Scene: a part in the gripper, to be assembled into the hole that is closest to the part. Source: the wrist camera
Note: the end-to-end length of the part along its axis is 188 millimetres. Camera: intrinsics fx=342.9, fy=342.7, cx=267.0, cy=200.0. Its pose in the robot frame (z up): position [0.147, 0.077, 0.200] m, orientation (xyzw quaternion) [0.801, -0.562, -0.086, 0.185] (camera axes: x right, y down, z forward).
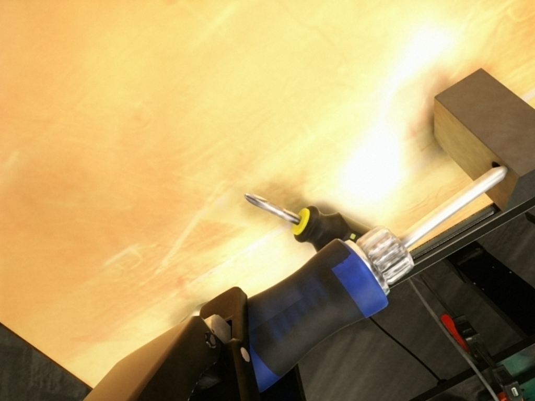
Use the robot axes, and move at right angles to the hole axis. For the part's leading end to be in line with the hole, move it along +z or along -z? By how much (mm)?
-z, 6.2 mm
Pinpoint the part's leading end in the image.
[505, 168]
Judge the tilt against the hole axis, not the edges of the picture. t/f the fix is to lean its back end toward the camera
false
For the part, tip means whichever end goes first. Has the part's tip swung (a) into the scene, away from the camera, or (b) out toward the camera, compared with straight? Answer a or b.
a
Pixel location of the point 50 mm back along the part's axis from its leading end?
[411, 234]
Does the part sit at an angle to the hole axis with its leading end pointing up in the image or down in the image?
up
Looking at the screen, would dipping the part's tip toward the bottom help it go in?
Yes
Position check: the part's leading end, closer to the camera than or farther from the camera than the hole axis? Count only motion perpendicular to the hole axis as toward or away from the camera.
closer
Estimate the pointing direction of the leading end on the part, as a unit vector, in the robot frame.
[0.79, -0.59, -0.16]
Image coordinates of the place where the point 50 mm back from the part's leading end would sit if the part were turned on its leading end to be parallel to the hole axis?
[402, 226]
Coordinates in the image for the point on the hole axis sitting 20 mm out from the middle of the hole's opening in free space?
[457, 191]
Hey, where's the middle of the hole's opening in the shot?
[498, 169]
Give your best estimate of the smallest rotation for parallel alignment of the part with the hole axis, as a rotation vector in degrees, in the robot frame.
[-5, -7, 0]
